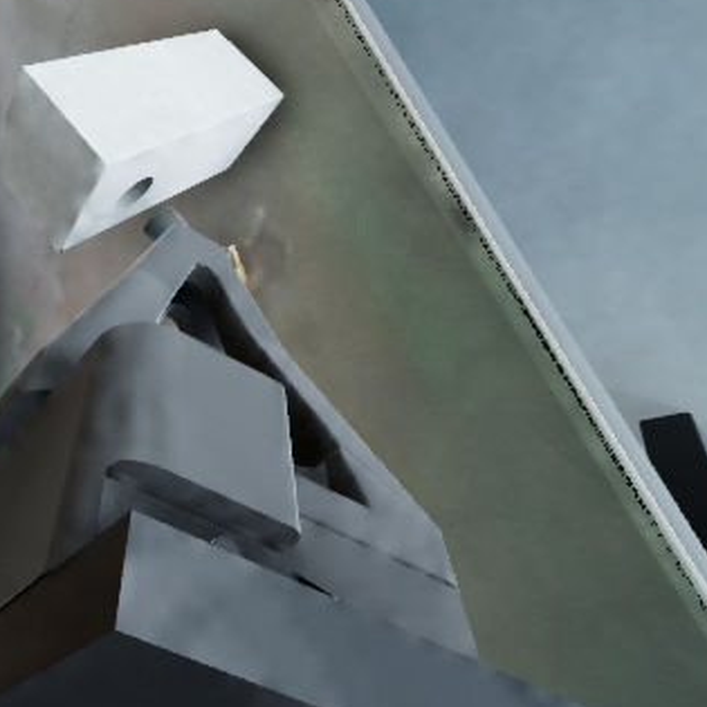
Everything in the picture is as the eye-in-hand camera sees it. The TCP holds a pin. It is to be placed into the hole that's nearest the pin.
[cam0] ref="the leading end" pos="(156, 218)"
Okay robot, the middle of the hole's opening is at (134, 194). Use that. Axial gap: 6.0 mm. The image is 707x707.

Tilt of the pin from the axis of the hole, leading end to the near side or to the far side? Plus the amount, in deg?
1° to the far side
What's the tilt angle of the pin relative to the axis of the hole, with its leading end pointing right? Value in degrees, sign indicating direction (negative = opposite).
-1
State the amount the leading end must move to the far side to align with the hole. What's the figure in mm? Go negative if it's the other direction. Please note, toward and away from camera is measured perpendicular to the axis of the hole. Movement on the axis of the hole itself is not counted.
-9.9
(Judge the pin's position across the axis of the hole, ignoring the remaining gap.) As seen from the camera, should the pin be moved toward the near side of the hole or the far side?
near
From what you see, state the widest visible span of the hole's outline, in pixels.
50
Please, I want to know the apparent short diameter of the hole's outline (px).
15
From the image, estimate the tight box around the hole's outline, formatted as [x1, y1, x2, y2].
[114, 176, 153, 211]
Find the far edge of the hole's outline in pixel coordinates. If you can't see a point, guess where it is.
(138, 199)
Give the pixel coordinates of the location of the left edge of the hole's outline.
(114, 210)
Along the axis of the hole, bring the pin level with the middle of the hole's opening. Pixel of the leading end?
(142, 201)
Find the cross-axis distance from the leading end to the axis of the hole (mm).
9.9
